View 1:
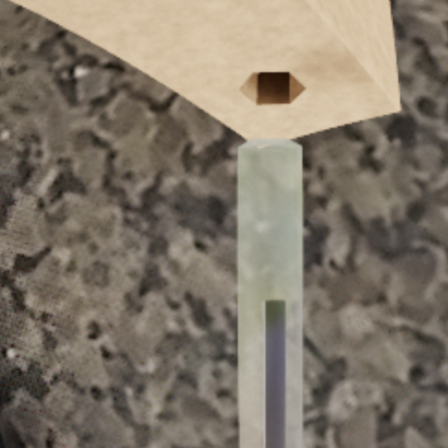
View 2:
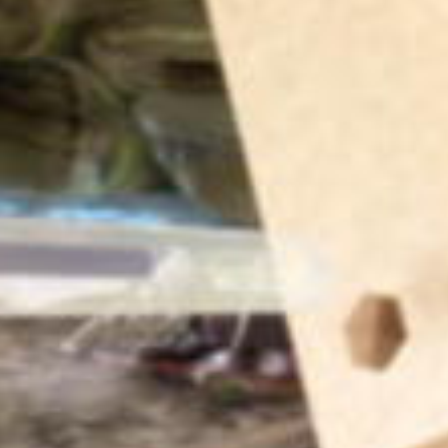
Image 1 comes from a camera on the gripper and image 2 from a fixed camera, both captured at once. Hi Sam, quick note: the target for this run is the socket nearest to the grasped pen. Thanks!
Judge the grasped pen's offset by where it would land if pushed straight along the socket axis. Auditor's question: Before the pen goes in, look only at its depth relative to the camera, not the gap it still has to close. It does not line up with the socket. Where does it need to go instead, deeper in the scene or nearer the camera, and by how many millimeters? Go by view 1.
Deeper in the scene, 4 mm
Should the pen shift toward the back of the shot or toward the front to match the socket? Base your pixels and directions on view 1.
Toward the back
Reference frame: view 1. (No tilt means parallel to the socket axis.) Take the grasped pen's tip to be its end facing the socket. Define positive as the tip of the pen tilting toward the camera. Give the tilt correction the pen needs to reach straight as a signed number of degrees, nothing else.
-11
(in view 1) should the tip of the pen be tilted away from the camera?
yes
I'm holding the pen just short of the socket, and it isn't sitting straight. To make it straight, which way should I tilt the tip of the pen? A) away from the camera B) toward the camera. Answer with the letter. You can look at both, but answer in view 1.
A
